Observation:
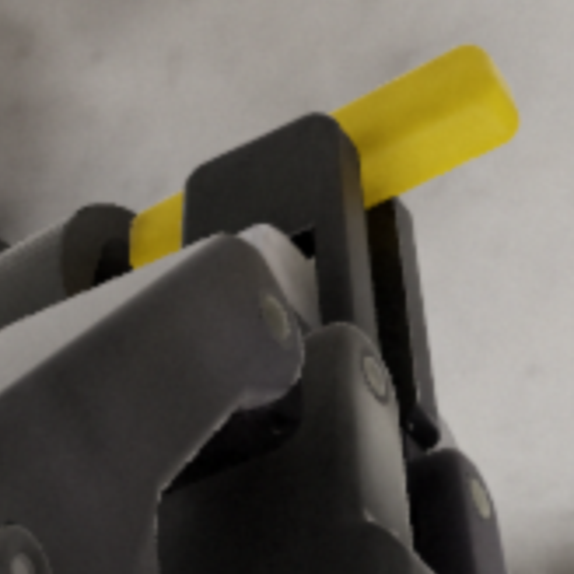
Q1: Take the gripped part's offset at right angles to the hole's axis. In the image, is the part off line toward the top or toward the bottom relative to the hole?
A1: Toward the top
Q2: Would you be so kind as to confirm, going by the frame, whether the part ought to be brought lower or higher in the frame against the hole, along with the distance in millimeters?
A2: Lower, 3 mm
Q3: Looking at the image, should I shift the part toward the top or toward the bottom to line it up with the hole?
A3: Shift it toward the bottom of the image.
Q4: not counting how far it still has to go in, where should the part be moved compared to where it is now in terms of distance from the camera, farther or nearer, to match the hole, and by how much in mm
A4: nearer, 3 mm
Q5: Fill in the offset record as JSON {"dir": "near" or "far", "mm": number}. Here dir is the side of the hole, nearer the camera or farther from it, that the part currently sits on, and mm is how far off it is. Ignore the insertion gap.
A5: {"dir": "far", "mm": 3}
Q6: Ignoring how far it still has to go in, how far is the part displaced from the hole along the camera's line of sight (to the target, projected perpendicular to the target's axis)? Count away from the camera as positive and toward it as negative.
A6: +3 mm
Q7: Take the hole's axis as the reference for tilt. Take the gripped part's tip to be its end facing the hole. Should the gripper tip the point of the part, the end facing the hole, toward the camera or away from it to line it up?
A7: Away from it
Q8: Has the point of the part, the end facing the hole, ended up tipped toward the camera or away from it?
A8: Toward the camera
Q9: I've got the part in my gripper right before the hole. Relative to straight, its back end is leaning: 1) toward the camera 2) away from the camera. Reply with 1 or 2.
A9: 2
